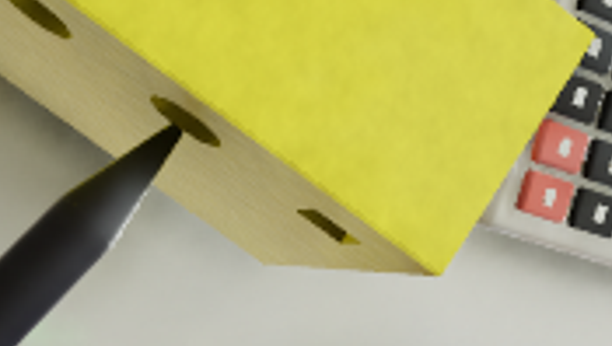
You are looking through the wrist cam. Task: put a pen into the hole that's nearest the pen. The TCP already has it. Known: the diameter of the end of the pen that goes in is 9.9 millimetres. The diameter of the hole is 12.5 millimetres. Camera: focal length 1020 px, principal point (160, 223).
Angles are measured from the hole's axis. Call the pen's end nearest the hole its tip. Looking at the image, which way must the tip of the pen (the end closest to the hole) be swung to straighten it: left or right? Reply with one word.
left
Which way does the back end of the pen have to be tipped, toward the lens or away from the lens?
Away from the lens
